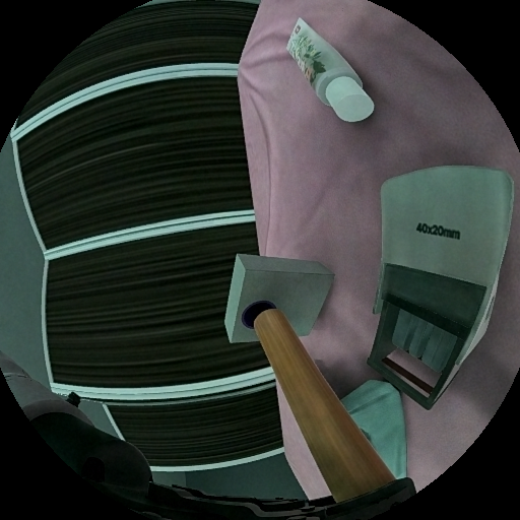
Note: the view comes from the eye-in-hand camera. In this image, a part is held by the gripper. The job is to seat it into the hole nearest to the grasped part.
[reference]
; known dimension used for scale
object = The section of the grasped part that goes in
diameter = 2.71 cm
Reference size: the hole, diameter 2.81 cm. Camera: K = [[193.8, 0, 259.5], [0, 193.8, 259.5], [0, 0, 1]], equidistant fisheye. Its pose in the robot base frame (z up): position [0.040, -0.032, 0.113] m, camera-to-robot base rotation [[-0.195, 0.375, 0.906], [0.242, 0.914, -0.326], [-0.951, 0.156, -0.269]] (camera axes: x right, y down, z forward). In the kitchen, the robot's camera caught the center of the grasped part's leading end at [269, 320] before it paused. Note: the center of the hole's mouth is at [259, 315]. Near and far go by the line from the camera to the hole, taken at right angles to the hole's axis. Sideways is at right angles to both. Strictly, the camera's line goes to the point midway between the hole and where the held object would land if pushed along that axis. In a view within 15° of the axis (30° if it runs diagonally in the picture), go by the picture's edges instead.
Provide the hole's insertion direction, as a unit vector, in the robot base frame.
[0.69, -0.73, 0.00]
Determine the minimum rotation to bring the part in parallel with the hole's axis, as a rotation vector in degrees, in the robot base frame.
[-1, -1, 0]
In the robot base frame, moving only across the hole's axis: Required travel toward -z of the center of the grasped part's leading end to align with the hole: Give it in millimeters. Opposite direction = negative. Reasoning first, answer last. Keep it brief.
Move to the right ≈ -5.2 mm, along [-0.23, -0.22, -0.95]
Move away from the viewer ≈ 1.9 mm, along [0.69, 0.65, -0.32]
z: -5.2 × -0.95 + 1.9 × -0.32 = 4.3 mm
Answer: -4.3
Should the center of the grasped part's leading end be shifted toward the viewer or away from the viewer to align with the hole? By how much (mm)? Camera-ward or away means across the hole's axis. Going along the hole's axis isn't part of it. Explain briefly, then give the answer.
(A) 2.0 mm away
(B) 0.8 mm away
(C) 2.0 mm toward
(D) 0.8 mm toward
Leading end at [269, 320], hole at [259, 315]
Gap along the axis ≈ 12.3 mm
Pushed straight in, it lands at [264, 311]
Its miss has a component of 1.6 px toward the viewer
Scale that way ≈ 0.81 px/mm
Offset = 1.6 / 0.81 = 2.0 mm
Answer: A
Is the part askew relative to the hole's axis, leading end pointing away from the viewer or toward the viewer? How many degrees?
Away, 1°
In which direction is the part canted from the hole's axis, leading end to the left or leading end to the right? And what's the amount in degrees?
Right, 1°
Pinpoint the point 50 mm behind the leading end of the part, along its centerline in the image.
[294, 368]
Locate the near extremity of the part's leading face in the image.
[263, 310]
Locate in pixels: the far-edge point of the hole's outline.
[264, 324]
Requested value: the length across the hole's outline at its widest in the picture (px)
32 px
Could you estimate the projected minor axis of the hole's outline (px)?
23 px
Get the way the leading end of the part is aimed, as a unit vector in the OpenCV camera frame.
[-0.29, -0.40, 0.87]
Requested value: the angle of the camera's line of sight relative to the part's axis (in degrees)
47°
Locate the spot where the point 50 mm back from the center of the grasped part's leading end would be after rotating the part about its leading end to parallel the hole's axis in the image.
[295, 368]
